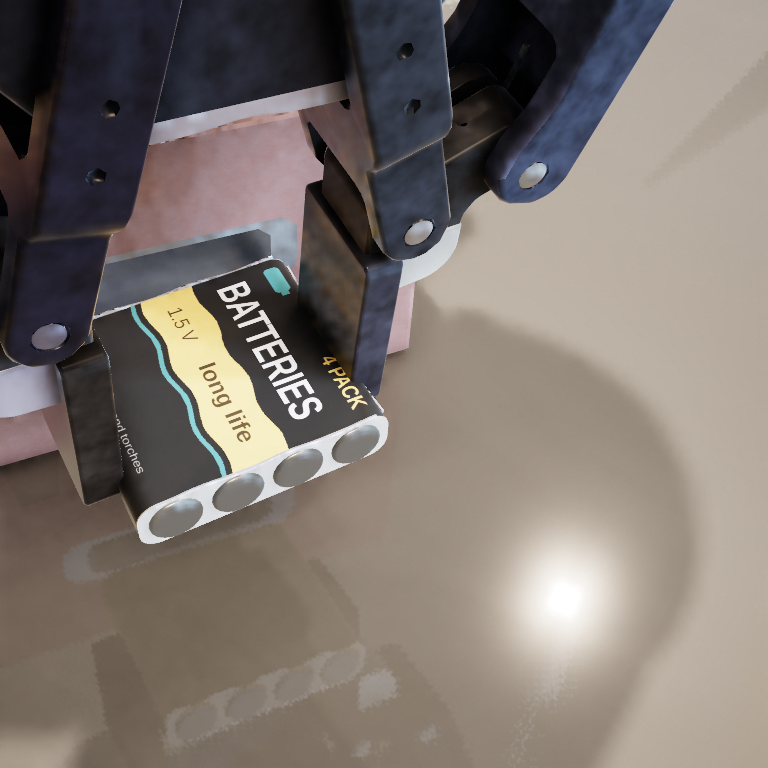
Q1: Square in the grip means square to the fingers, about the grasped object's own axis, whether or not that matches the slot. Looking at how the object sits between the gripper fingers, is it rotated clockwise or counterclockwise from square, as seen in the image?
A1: Counterclockwise
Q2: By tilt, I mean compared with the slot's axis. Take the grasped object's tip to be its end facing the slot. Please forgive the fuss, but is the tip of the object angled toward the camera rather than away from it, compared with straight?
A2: Yes
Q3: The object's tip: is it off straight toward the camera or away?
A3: Toward, by 7°.
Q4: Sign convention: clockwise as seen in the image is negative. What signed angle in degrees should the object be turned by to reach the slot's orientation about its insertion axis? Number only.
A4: -4
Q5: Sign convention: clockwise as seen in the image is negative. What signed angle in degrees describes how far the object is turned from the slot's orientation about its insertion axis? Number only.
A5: 4
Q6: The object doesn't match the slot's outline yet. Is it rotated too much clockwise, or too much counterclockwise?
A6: It's rotated too much counterclockwise.
